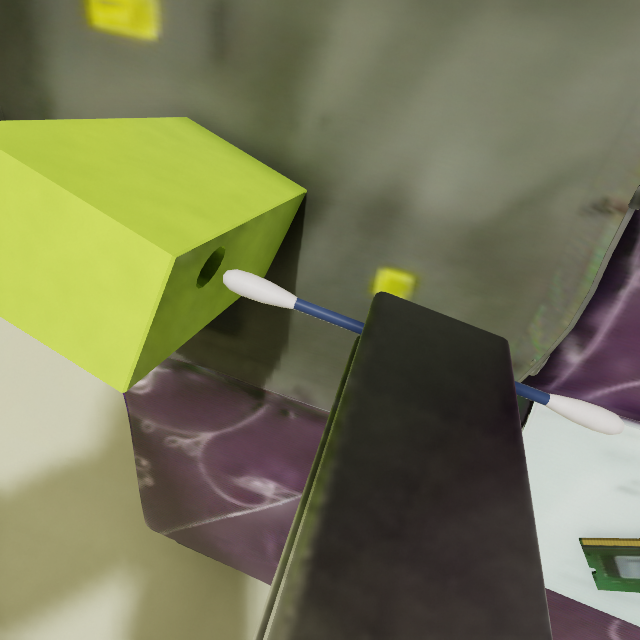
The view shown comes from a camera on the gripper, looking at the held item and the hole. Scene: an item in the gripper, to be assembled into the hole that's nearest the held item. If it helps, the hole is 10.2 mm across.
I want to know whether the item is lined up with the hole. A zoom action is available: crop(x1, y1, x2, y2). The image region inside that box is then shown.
crop(160, 210, 420, 470)
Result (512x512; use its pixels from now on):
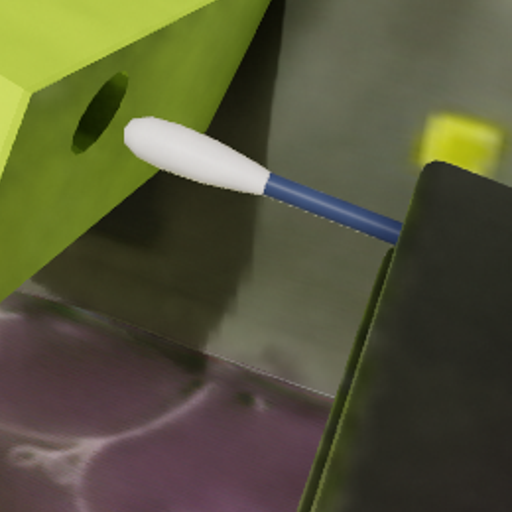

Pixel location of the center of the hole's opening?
(100, 113)

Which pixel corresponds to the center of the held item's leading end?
(123, 129)

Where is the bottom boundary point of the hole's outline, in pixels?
(74, 155)

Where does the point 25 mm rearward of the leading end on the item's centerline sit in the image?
(363, 220)

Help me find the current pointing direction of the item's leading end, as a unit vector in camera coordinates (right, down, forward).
[-0.93, -0.36, 0.03]

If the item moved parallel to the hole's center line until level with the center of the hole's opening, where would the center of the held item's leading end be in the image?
(86, 105)

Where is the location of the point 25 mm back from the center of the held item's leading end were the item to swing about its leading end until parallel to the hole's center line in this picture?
(342, 263)

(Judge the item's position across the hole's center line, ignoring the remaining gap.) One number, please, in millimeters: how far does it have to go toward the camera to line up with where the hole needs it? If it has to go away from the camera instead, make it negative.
-5 mm

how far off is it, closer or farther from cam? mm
closer, 5 mm

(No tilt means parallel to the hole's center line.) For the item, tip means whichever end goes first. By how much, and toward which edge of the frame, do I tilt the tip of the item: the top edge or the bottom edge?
11° toward the top edge
